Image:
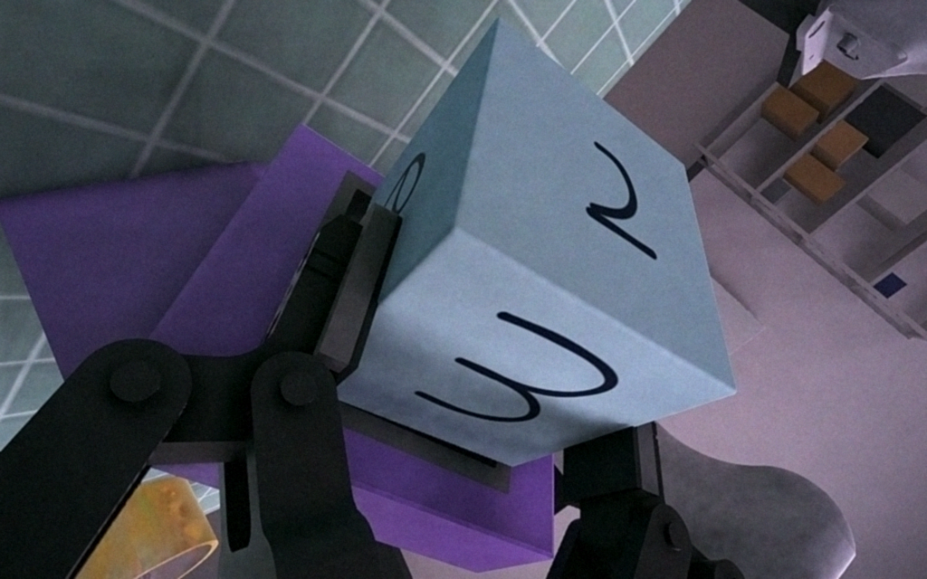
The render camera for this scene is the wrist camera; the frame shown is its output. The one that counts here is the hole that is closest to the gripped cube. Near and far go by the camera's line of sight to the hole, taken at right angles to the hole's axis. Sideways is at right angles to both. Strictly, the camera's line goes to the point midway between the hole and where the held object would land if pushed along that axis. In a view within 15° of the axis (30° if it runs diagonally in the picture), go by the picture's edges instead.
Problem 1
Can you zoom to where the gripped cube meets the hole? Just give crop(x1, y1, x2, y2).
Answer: crop(180, 9, 750, 579)
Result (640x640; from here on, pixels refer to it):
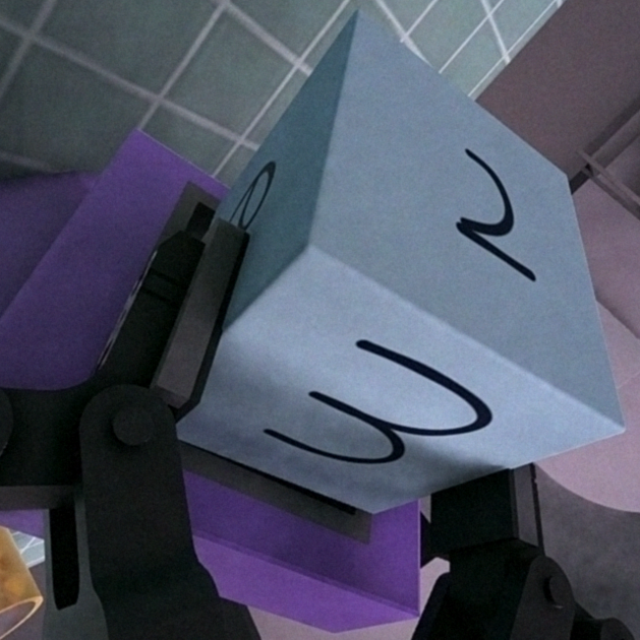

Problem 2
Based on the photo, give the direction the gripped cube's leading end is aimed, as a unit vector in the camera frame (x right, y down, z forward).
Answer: [-0.55, 0.46, 0.70]

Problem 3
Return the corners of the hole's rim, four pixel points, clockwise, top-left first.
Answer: (198, 200), (371, 308), (355, 516), (103, 407)

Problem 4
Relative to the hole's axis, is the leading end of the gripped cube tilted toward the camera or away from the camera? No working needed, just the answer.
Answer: away

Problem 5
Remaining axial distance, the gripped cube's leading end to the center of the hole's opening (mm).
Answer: 3.7 mm

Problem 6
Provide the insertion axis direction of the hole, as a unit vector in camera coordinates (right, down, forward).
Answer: [-0.59, 0.49, 0.64]

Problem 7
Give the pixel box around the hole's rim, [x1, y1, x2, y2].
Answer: [103, 200, 371, 516]

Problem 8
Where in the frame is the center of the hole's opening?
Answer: (270, 345)

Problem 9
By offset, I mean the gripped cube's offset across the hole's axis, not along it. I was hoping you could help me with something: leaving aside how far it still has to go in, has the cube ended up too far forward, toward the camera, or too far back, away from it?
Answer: back

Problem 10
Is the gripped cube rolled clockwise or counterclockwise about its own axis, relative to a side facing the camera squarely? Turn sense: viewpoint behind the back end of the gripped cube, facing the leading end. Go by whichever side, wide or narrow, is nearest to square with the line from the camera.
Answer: counterclockwise

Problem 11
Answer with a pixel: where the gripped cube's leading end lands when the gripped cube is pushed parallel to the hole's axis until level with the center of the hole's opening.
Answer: (282, 356)

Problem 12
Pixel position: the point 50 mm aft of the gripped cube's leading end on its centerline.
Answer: (412, 252)

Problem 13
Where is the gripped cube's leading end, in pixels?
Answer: (290, 350)

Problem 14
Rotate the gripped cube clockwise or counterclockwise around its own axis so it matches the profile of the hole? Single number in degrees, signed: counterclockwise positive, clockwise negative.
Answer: -1.5

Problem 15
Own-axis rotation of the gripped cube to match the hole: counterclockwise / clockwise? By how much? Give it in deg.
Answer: clockwise, 1.5 degrees
